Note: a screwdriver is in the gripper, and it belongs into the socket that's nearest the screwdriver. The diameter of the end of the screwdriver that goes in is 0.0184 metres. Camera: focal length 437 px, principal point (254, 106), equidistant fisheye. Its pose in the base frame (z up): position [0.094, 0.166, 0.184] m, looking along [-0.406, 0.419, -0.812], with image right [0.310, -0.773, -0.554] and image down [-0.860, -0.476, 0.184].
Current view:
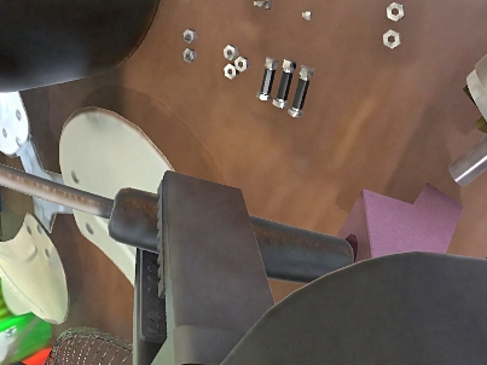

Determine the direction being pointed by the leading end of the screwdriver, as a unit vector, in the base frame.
[-0.11, -0.71, -0.69]

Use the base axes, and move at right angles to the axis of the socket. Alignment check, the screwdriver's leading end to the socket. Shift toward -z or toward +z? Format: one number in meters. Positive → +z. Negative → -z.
-0.0030

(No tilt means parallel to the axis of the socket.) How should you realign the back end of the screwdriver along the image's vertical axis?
Tilt it up

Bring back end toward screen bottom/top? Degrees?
Toward screen top, 5°

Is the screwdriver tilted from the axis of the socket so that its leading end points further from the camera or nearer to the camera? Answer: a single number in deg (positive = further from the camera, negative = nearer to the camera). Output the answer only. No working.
16

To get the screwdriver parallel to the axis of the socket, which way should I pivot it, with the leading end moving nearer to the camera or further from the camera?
Nearer

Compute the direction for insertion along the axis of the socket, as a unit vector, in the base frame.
[0.00, -0.88, -0.48]

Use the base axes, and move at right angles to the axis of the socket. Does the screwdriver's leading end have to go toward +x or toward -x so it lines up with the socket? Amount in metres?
0.0028 m -x

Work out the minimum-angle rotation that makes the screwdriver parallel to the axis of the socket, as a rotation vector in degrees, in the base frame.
[-16, -3, 6]

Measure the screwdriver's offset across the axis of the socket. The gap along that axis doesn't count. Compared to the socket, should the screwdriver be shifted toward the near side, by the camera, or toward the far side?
Toward the far side, 4.3 mm.

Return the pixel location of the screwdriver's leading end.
(342, 263)

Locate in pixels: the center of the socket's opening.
(343, 263)

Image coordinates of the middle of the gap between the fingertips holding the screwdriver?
(187, 217)

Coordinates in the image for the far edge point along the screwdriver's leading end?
(329, 260)

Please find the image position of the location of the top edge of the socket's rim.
(352, 233)

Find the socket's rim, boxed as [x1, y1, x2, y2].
[330, 233, 357, 293]

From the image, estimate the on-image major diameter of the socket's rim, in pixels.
63

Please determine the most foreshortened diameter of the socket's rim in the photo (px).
20

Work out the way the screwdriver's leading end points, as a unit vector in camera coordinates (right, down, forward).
[0.90, 0.31, 0.31]

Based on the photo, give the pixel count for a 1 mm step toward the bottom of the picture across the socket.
2.8

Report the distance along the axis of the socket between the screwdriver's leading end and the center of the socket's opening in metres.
0.0019 m

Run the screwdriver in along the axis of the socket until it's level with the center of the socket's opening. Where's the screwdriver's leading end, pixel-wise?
(347, 265)
